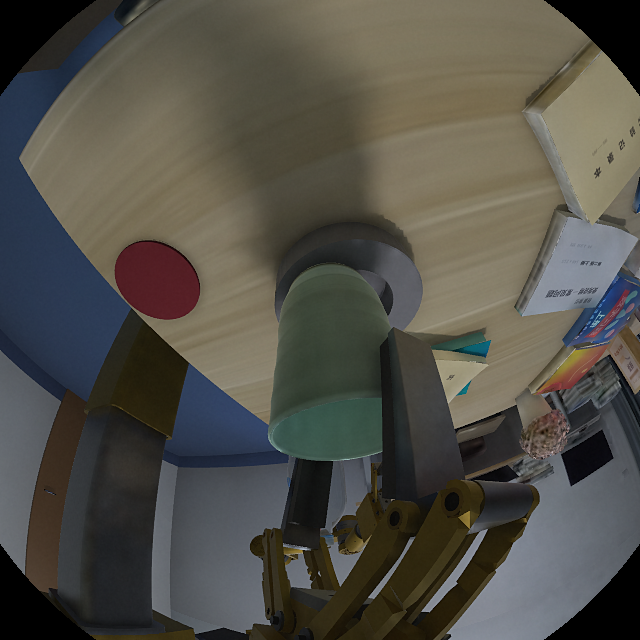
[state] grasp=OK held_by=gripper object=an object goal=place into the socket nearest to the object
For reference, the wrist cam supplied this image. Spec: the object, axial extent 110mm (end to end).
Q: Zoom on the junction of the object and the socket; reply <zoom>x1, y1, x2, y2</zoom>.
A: <zoom>150, 170, 500, 520</zoom>
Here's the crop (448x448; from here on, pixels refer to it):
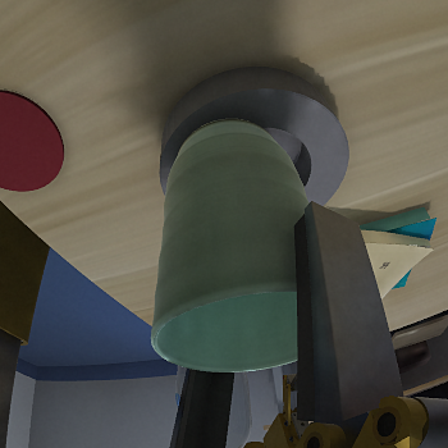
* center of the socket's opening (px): (257, 176)
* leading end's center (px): (228, 162)
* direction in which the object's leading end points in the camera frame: [-0.06, -0.69, 0.72]
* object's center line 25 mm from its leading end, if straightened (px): (232, 191)
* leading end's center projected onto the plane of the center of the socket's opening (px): (227, 156)
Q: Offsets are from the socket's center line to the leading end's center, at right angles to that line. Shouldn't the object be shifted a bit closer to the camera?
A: No
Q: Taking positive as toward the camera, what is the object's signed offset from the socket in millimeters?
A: +20.5 mm
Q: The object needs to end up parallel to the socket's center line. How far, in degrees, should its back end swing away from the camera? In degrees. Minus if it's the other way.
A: 1
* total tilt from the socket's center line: 1°
